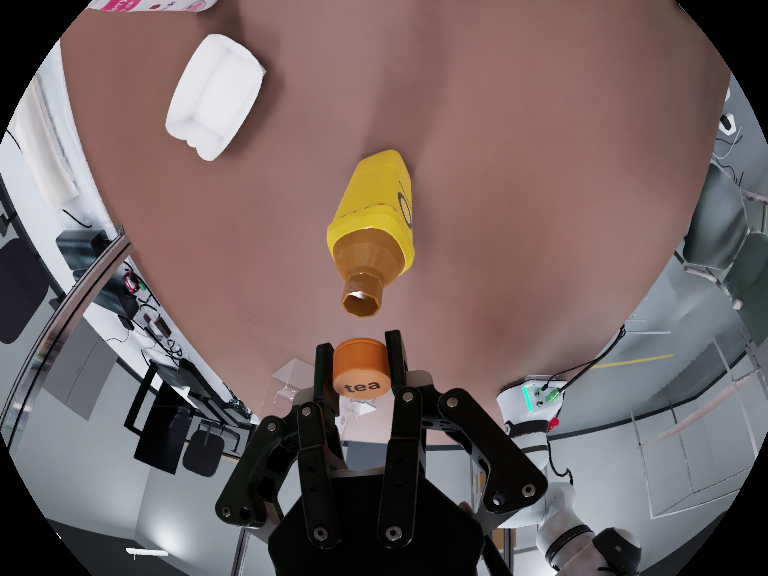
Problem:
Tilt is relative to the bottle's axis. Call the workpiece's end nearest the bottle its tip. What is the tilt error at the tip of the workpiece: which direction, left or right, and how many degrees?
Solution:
Left, 7°

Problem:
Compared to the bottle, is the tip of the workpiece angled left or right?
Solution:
Left.

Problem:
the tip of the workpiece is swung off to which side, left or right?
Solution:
left

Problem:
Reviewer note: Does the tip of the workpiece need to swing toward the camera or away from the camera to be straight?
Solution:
The tip needs to swing 7° toward the camera.

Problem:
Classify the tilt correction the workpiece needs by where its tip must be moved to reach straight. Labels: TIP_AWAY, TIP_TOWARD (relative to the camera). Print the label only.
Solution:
TIP_TOWARD

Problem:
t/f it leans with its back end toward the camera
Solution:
true

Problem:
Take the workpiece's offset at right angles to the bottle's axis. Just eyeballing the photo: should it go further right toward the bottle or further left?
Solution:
It should go further left.
